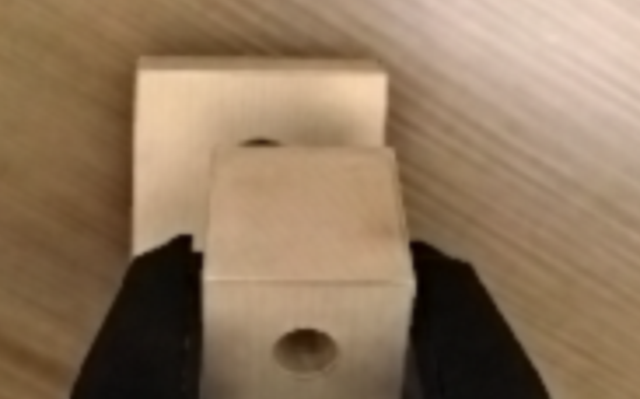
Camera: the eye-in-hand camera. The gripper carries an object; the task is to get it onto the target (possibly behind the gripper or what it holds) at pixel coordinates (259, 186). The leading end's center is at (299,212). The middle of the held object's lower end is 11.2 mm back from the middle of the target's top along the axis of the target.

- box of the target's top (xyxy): [129, 69, 389, 301]
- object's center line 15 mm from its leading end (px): (302,279)
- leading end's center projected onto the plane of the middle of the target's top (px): (294,185)
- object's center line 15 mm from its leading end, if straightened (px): (307,252)
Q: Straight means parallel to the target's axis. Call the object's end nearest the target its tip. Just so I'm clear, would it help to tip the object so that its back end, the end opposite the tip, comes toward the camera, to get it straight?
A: Yes
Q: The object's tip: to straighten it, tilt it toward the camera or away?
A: Away, by 18°.
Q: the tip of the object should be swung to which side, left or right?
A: left
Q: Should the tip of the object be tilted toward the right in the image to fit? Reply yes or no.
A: no
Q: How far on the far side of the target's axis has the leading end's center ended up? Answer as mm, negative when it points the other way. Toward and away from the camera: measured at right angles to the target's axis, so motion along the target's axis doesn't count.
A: 1
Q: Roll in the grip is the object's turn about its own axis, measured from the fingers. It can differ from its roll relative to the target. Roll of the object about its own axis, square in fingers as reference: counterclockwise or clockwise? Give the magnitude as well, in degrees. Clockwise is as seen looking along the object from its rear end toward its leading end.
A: 0°
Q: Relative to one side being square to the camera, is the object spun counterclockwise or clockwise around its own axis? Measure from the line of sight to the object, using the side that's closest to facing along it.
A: clockwise
